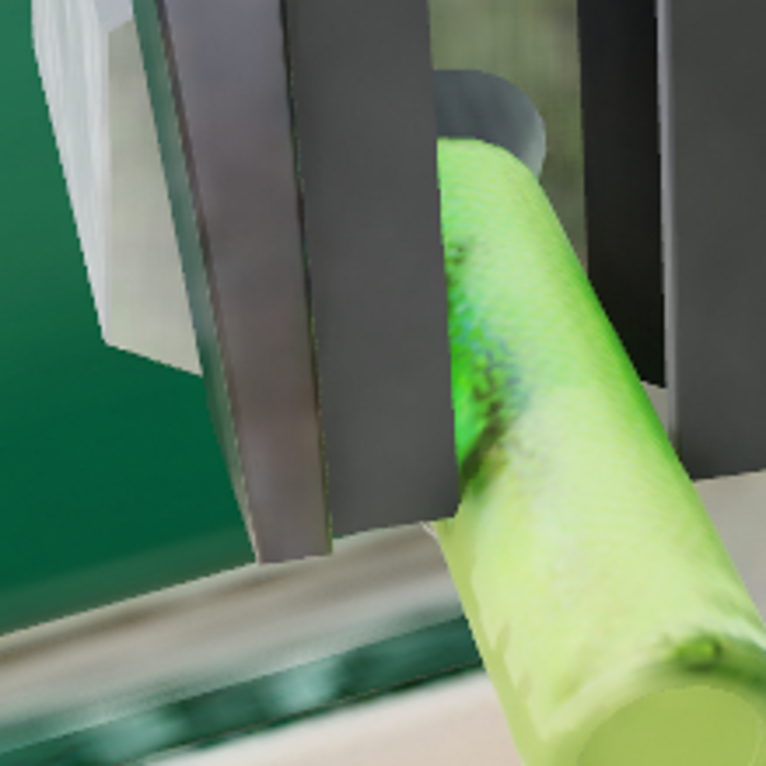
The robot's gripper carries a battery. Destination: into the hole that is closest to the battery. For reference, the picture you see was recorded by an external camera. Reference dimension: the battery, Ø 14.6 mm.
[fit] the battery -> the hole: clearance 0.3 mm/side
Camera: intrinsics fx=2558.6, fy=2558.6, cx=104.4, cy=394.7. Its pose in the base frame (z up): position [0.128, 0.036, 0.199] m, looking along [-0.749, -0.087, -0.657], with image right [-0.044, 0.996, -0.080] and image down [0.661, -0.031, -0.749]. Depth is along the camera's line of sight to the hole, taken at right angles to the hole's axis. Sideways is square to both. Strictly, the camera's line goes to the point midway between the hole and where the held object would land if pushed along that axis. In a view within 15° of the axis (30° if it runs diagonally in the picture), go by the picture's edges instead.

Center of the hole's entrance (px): (435, 163)

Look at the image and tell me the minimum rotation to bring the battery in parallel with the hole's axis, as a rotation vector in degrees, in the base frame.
[-1, 4, 1]

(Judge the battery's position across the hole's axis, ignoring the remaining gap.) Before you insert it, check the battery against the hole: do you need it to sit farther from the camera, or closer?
Closer

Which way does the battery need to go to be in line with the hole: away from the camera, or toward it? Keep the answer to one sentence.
It needs to go toward the camera.
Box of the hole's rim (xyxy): [325, 68, 545, 254]
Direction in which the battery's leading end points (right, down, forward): [-0.13, -0.59, 0.80]

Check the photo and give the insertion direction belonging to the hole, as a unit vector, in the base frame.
[-0.98, -0.19, 0.00]
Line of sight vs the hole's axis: 39°

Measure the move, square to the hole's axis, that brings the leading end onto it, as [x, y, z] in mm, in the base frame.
[0.0, 0.2, 4.1]
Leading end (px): (438, 226)

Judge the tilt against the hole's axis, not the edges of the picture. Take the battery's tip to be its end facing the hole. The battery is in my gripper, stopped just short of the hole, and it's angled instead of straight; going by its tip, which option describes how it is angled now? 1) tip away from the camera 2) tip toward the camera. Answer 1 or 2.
1

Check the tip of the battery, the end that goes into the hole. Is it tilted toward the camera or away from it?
Away from it

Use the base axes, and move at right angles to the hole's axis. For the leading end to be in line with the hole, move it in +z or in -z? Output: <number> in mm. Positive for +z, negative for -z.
4
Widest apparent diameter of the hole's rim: 229 px
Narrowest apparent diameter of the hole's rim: 176 px
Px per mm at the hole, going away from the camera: 11.5

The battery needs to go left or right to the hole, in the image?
Right
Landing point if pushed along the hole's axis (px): (432, 212)
